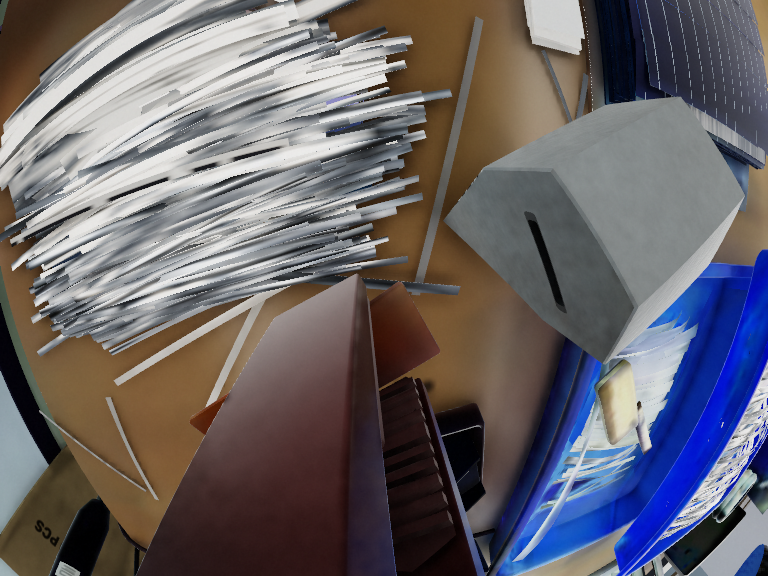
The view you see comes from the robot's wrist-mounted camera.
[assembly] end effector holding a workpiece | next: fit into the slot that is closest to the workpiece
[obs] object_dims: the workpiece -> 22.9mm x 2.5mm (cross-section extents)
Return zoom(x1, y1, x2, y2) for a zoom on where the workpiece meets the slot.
zoom(340, 120, 600, 380)
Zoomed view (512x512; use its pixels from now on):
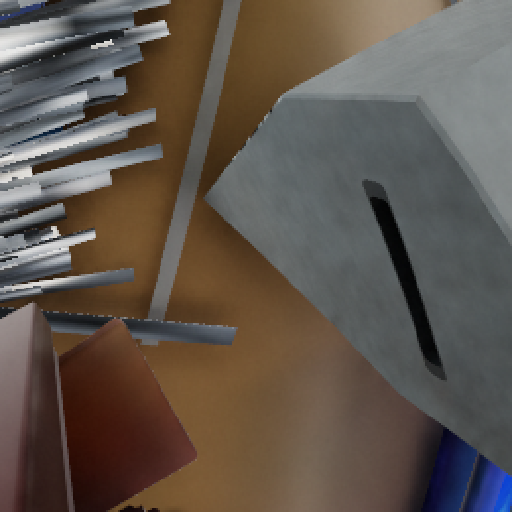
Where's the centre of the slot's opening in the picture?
(409, 286)
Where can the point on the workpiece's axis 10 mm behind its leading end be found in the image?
(90, 435)
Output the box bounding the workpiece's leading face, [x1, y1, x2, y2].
[118, 313, 202, 458]
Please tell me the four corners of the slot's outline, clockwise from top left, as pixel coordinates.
(368, 195), (387, 200), (442, 370), (425, 359)
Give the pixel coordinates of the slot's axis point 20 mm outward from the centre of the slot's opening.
(276, 373)
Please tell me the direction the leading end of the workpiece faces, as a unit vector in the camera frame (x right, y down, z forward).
[0.85, -0.52, -0.01]
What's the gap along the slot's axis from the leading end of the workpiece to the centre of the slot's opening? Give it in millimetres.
32.2 mm
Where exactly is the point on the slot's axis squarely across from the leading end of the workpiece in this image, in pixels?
(186, 428)
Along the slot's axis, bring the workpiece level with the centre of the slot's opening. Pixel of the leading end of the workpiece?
(382, 253)
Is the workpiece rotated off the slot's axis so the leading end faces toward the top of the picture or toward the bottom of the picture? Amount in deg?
0 degrees
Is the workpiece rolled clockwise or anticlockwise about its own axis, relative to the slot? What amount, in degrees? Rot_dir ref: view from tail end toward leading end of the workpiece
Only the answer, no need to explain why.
9 degrees clockwise
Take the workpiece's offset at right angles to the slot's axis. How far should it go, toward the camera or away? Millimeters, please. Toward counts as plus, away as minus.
+1.5 mm
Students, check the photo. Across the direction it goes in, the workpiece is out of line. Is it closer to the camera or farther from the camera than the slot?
Farther
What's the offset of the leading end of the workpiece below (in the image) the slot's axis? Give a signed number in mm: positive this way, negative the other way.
-5.1
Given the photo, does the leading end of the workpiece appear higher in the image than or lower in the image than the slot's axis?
Higher
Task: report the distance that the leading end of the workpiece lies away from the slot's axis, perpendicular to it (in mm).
5.3
